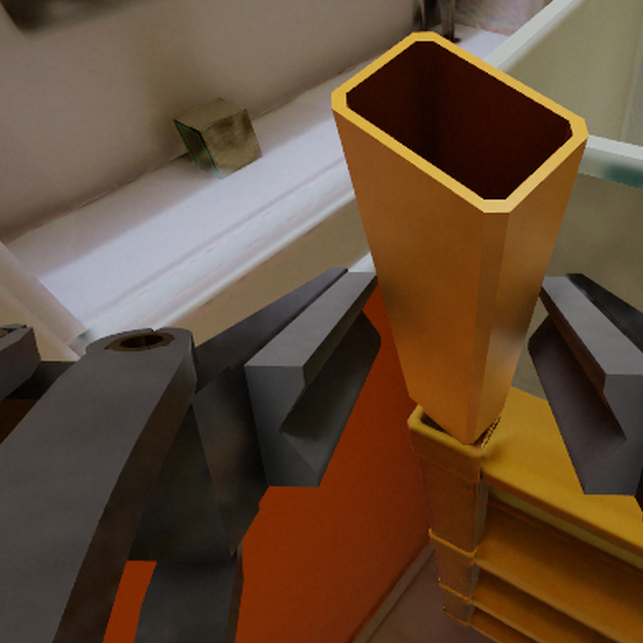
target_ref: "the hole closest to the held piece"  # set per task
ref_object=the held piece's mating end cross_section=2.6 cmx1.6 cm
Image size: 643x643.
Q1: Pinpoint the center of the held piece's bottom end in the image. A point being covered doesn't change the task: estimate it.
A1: (455, 414)
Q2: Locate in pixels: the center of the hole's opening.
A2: (454, 419)
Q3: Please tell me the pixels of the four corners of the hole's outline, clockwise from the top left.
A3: (436, 393), (490, 416), (473, 447), (417, 421)
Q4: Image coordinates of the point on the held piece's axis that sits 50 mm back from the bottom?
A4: (455, 368)
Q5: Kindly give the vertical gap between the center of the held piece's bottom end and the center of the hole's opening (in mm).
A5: 4 mm
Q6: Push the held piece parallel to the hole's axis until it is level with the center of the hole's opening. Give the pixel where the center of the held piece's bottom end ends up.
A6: (455, 419)
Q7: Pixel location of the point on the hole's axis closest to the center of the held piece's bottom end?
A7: (454, 414)
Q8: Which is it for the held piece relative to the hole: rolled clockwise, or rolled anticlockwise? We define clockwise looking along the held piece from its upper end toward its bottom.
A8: clockwise
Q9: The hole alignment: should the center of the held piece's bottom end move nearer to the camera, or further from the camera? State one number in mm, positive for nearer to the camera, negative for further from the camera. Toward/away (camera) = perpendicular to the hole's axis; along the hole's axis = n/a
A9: 0
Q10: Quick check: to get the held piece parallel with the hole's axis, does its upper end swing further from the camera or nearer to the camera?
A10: further
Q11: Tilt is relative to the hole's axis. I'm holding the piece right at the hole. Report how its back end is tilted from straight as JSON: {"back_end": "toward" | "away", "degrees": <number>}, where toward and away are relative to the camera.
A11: {"back_end": "toward", "degrees": 14.2}
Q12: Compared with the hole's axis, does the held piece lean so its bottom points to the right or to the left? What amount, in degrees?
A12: left, 0.3 degrees
